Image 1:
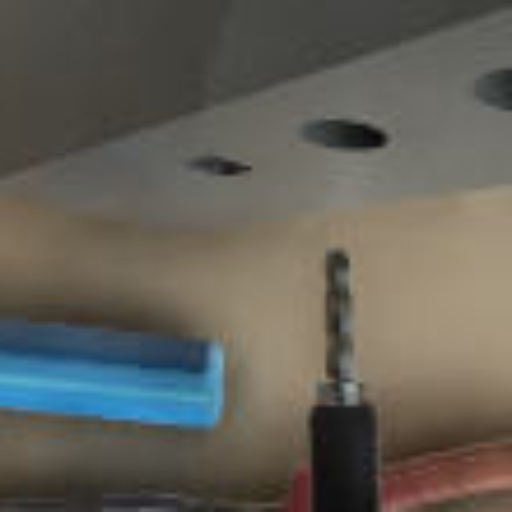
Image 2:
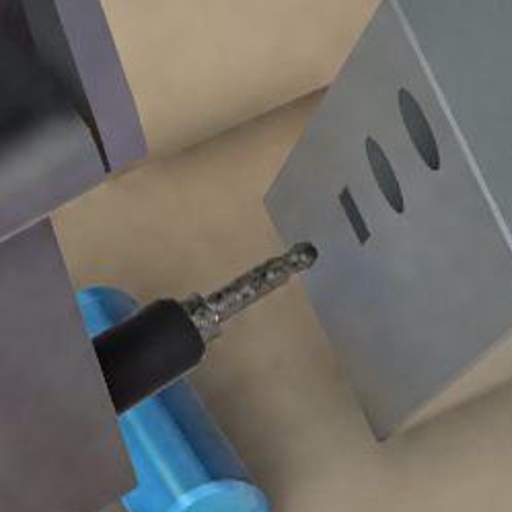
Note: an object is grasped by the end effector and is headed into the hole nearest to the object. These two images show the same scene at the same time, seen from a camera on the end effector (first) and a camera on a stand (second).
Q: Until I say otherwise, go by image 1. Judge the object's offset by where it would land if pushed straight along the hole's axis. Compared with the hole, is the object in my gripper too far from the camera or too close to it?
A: It's too far from the camera.

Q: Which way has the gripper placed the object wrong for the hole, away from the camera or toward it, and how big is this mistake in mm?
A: Away from the camera, 5.6 mm.

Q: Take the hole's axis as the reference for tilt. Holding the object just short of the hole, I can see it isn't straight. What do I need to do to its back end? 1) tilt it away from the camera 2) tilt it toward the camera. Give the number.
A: 2

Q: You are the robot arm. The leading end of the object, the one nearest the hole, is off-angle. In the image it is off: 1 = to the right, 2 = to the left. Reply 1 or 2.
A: 2

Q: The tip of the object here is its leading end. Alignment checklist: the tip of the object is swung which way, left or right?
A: left
